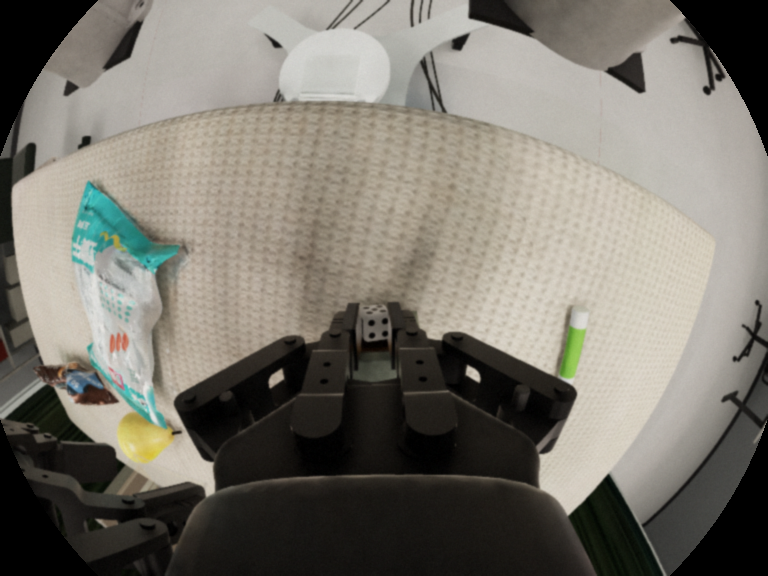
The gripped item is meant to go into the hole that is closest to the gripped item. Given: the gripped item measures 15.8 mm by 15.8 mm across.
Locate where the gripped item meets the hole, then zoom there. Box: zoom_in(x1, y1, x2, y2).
zoom_in(310, 270, 410, 370)
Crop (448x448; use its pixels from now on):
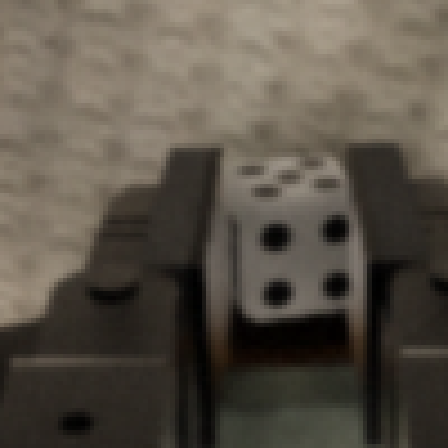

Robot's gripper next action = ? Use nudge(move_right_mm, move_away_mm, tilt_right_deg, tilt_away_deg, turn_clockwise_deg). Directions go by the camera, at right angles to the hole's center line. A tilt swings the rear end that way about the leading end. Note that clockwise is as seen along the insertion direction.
nudge(-0.5, -0.4, -4, 0, 18)

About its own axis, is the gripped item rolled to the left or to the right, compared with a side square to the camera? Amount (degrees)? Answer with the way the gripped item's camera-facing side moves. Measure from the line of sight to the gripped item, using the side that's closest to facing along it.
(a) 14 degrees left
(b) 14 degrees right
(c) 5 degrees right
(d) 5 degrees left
b

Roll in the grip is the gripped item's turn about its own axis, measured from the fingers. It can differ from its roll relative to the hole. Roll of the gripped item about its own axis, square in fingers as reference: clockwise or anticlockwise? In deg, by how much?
anticlockwise, 14 degrees

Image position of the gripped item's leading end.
(292, 292)

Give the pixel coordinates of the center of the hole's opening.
(291, 322)

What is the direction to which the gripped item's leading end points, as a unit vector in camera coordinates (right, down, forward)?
[0.01, 0.95, 0.30]

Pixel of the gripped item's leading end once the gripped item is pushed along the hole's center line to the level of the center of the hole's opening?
(295, 320)

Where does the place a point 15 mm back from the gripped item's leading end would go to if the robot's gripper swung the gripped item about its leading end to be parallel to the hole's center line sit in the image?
(281, 183)

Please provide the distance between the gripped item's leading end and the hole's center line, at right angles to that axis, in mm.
0.6 mm
